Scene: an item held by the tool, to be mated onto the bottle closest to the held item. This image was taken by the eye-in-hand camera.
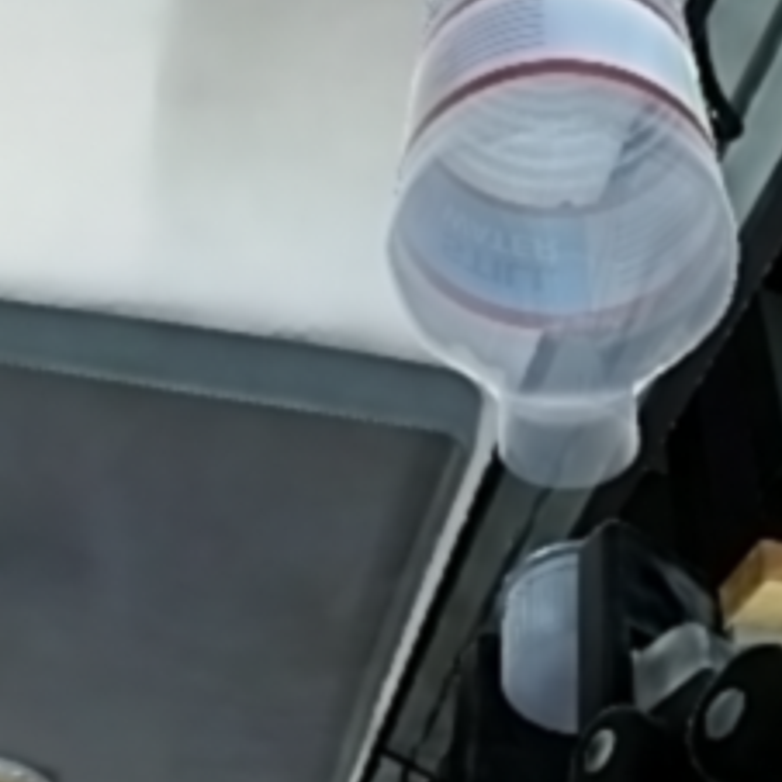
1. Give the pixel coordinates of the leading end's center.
(585, 603)
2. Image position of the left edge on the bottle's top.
(495, 393)
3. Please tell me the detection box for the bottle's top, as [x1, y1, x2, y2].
[495, 340, 637, 435]
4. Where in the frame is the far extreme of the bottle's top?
(568, 436)
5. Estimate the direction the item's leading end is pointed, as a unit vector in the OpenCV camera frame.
[0.01, -0.71, 0.70]
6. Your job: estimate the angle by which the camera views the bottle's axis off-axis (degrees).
47.5
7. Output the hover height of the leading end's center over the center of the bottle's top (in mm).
34.6
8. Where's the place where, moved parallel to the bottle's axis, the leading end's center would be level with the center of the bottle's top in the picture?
(579, 432)
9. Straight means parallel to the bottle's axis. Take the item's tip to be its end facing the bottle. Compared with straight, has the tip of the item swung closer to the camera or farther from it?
farther
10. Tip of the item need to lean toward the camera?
Yes
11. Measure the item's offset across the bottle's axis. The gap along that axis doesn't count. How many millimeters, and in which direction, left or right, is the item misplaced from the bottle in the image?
1.9 mm, right
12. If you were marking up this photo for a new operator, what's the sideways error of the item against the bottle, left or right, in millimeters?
Right, 1.9 mm
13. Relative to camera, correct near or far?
Near
